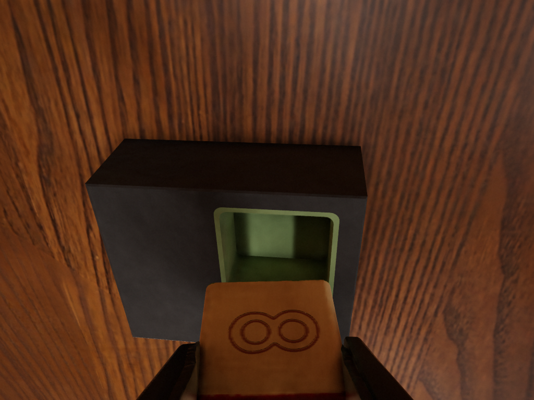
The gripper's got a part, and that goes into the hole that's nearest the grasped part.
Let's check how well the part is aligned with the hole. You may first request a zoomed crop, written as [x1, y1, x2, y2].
[100, 80, 420, 400]
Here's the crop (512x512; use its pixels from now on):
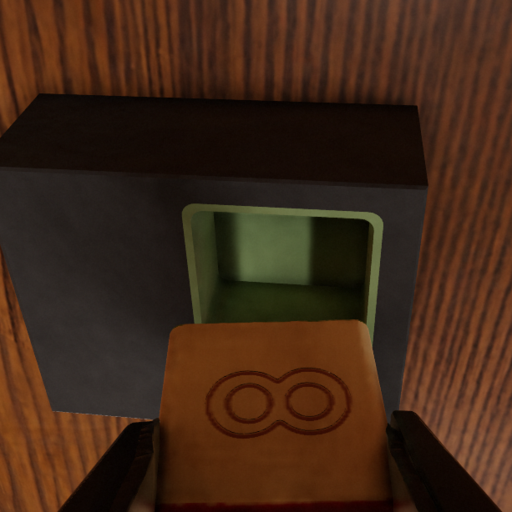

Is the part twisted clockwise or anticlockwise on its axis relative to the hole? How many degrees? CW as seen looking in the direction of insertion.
1° clockwise

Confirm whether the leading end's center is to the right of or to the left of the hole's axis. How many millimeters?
0.5 mm right

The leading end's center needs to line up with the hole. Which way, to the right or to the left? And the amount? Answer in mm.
0.5 mm left

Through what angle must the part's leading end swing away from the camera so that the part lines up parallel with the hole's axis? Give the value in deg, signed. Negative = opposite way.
-2

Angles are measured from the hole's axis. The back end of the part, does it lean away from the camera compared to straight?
No

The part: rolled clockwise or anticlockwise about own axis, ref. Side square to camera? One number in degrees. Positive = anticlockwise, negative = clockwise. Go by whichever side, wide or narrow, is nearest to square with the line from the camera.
-1

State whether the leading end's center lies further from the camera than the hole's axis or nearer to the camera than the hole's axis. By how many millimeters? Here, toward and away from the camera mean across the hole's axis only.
2.6 mm further
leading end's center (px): [270, 386]
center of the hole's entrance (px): [281, 284]
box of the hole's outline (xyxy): [189, 210, 374, 350]
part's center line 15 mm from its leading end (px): [273, 468]
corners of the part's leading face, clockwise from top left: [168, 322], [368, 316], [357, 441], [184, 446]
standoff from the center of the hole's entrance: 21.8 mm
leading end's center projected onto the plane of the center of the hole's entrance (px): [283, 294]
